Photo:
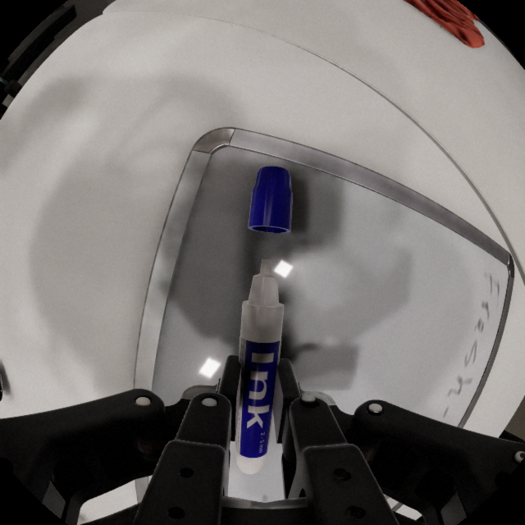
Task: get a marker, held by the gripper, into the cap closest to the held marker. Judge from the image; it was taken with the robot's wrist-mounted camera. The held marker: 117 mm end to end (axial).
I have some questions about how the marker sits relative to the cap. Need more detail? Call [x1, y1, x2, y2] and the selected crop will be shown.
[190, 200, 340, 350]
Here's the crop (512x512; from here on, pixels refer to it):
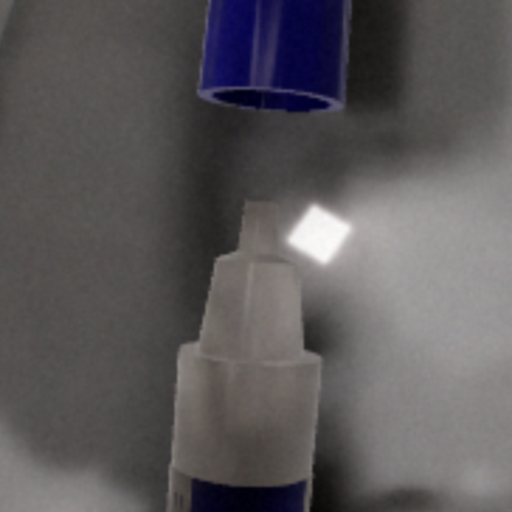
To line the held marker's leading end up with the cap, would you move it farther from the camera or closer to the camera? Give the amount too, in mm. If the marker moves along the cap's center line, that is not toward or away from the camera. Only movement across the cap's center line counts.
Unclear from this view: probably between 4.0 mm closer and 6.0 mm farther. A closer look or another angle would help.
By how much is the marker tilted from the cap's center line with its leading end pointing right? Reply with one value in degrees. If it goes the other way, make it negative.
-1
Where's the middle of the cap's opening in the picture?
[271, 100]
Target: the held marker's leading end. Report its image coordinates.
[262, 202]
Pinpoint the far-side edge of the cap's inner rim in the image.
[270, 109]
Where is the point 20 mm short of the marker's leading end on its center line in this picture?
[249, 364]
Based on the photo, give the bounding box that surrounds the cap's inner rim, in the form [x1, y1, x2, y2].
[211, 89, 330, 110]
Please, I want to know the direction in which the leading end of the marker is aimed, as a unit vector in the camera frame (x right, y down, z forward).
[0.08, -1.00, 0.03]
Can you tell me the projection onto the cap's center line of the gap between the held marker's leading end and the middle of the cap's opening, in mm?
12.9
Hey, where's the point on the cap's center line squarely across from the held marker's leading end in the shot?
[262, 202]
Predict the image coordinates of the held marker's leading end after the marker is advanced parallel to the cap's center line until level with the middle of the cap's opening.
[271, 97]
